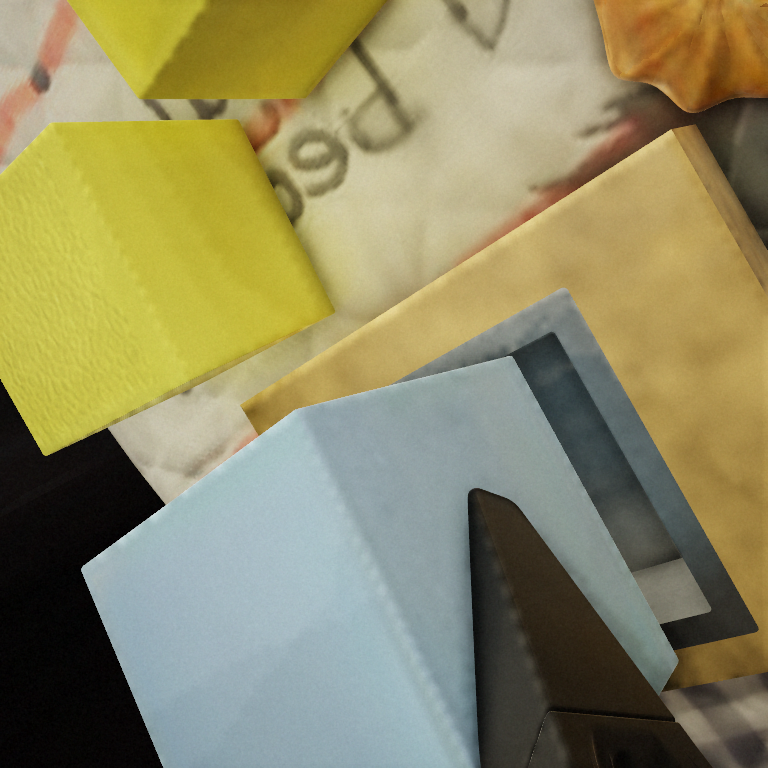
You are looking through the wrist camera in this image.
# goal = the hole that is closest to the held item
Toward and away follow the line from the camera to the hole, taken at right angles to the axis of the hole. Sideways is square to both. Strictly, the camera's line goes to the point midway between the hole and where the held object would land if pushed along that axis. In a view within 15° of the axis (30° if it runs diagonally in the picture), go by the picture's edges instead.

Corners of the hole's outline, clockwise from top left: (324,451), (552,330), (717,610), (460,672)
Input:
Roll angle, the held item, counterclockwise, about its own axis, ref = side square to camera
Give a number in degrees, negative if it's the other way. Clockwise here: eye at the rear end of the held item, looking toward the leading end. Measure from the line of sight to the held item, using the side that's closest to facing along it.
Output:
-6.9
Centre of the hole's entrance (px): (501,522)
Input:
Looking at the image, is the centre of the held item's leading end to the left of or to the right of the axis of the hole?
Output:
Left
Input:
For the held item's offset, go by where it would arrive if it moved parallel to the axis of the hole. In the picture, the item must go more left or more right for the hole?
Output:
More right
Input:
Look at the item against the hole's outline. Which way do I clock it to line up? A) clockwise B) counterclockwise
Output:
A
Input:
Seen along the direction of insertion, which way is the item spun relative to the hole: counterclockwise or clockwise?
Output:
It's spun counterclockwise.
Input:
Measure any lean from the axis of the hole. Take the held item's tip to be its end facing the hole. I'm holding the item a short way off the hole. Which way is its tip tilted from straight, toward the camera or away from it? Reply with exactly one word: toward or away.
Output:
away
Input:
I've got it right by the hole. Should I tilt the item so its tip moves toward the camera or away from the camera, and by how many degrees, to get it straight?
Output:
Tip toward the camera, 4.8°
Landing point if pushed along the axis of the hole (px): (485,535)
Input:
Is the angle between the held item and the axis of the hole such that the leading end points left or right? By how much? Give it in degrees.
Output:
12.4° right
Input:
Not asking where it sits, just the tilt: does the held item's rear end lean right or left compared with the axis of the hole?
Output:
Left
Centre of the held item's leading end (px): (470,558)
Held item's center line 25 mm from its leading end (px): (401,604)
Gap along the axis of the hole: 9.6 mm
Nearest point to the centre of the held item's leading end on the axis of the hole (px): (486,545)
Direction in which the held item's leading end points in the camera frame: [0.58, -0.13, 0.80]
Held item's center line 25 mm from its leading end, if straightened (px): (419,632)
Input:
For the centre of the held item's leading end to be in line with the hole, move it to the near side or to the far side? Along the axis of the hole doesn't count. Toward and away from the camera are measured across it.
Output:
Near side
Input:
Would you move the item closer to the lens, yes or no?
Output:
Yes
